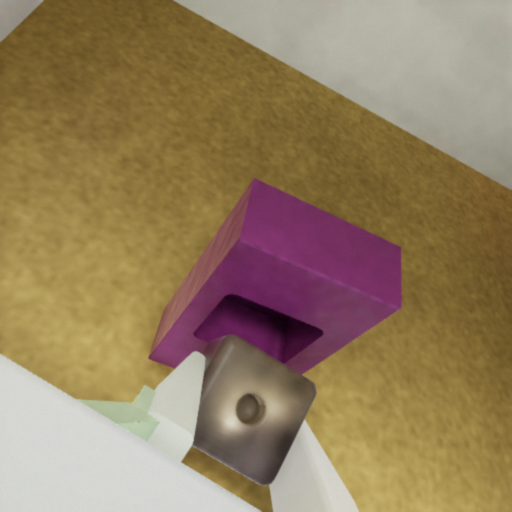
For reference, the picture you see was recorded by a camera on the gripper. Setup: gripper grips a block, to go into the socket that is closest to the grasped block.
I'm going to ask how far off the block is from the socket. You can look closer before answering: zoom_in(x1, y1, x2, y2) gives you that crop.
zoom_in(130, 270, 370, 510)
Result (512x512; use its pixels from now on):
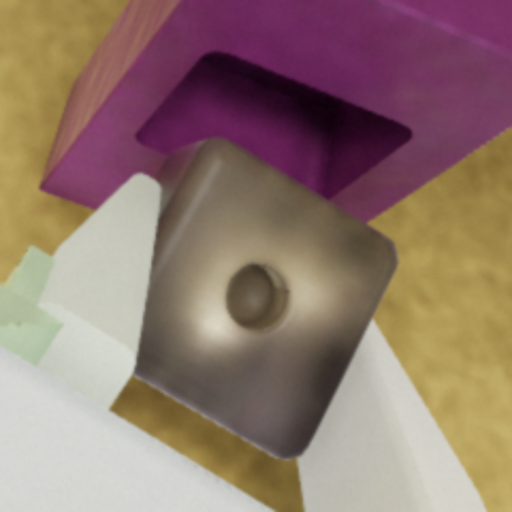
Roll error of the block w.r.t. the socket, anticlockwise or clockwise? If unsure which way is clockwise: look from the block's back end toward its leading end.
anticlockwise
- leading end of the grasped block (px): [283, 190]
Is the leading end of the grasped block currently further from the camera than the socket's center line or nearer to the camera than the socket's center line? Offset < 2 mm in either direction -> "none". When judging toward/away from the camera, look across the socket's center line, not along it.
none
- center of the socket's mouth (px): [267, 136]
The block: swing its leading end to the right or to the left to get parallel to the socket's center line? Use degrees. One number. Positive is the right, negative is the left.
-18
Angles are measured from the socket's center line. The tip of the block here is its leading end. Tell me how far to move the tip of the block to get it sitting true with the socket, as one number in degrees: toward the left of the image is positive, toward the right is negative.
18°
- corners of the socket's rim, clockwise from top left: [210, 46], [421, 131], [314, 210], [129, 140]
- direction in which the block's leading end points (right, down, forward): [0.48, -0.82, 0.31]
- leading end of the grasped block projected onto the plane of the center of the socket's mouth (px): [292, 141]
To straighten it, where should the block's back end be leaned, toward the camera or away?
It should be leaned toward the camera.
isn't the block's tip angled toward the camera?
yes
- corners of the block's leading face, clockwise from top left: [176, 142], [218, 128], [409, 246], [337, 241]
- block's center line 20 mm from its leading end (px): [222, 303]
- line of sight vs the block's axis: 81 degrees
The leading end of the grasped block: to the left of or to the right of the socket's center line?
right
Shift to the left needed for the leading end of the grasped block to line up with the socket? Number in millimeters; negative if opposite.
4.1
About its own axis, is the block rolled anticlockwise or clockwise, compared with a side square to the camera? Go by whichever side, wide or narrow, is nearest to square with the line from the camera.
clockwise
